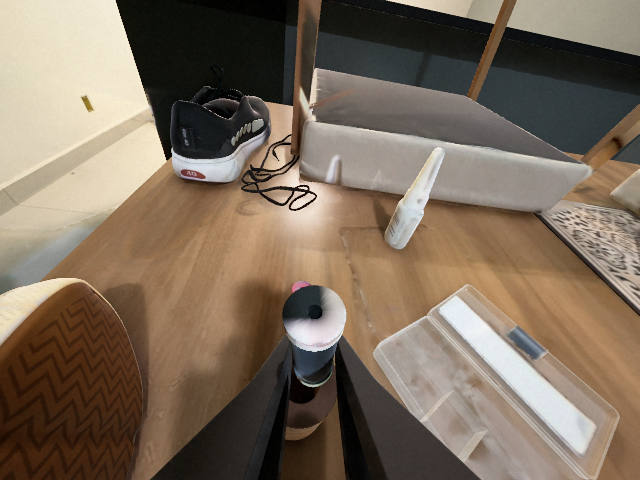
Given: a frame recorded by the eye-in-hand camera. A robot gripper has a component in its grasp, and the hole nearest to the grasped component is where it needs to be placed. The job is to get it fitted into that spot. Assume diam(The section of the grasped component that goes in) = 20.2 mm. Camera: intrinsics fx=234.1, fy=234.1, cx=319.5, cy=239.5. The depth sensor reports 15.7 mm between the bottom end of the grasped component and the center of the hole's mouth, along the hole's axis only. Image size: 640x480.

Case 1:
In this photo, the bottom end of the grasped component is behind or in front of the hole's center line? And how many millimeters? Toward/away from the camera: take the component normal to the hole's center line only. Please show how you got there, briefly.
Bottom at (313, 364), hole at (301, 380)
Gap along the axis ≈ 15.7 mm
Pushed straight in, it lands at (309, 374)
Its miss has a component of 8.8 px away from the viewer
Scale that way ≈ 1.98 px/mm
Offset = 8.8 / 1.98 = 4.4 mm
Final answer: 4.4 mm behind

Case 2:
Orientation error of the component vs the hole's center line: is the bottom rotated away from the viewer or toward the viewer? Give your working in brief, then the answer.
Bottom at (313, 364)
50 mm back along its center line: (314, 326)
If it were straight, that would be at (330, 318)
The difference has a component of 13.1 px toward the viewer
At about 2.54 px/mm, that's 13.1 / 2.54 = 5.2 mm
Its upper end leans asin(5.2 / 50) = 6° that way, so its bottom points away from the viewer
Final answer: away

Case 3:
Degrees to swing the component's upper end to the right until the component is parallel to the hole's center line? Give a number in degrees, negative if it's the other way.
5
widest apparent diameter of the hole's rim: 44 px
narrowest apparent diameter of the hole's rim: 39 px
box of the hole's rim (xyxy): [281, 359, 320, 403]
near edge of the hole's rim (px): (293, 402)
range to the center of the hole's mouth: 15.1 cm
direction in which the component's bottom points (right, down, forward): [-0.03, 0.67, 0.74]
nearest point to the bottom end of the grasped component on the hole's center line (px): (304, 370)
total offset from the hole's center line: 5.6 mm
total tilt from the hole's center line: 8°
